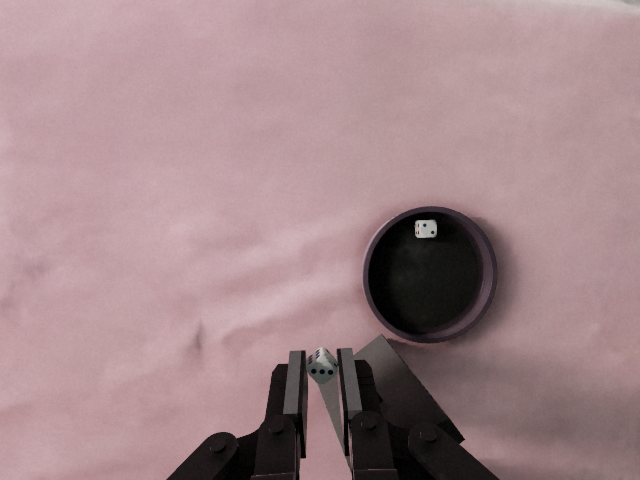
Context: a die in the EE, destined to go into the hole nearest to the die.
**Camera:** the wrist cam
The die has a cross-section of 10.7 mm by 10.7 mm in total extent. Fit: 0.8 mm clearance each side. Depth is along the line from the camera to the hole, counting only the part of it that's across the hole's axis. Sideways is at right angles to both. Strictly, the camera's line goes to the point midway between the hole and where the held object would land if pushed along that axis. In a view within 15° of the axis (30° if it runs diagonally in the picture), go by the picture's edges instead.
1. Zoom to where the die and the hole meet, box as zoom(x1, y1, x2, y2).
zoom(280, 330, 430, 480)
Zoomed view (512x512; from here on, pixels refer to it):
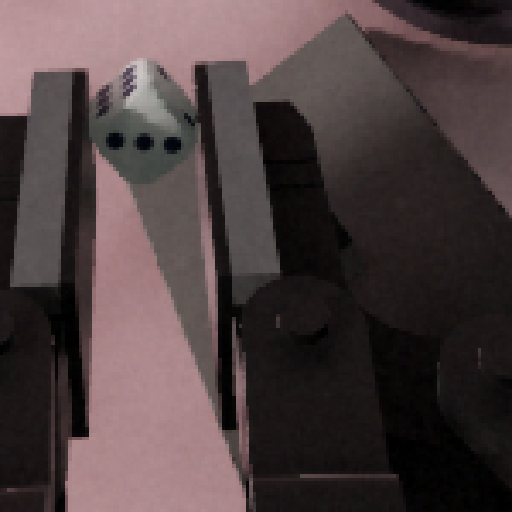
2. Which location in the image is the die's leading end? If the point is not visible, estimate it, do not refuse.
(169, 151)
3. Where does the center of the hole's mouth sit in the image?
(314, 265)
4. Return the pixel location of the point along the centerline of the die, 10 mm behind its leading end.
(119, 95)
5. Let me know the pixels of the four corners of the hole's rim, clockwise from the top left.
(264, 264), (333, 210), (367, 266), (293, 324)
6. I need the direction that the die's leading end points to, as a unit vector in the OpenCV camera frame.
[0.63, 0.76, 0.15]
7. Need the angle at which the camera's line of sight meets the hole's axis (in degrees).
48 deg
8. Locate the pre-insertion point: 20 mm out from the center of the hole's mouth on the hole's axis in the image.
(235, 170)
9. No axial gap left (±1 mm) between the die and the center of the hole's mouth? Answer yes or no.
No
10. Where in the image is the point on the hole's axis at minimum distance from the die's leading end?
(194, 122)
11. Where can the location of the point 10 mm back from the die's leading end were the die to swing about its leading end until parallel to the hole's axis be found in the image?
(125, 99)
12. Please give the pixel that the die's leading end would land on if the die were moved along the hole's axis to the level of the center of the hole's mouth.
(291, 294)
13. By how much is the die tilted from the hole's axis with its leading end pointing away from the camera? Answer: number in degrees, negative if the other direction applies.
-11
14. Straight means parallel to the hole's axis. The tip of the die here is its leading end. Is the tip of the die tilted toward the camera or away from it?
toward
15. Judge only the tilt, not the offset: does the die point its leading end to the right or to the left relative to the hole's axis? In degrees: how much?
Right, 1 deg
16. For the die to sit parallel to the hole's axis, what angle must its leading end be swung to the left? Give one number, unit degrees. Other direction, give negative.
1
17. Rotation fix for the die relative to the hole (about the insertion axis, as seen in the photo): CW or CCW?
CCW
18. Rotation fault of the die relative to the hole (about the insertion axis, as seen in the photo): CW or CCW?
CW
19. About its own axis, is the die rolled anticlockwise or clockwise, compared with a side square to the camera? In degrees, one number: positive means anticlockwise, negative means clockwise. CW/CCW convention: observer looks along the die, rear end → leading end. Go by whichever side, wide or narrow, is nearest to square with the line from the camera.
-18
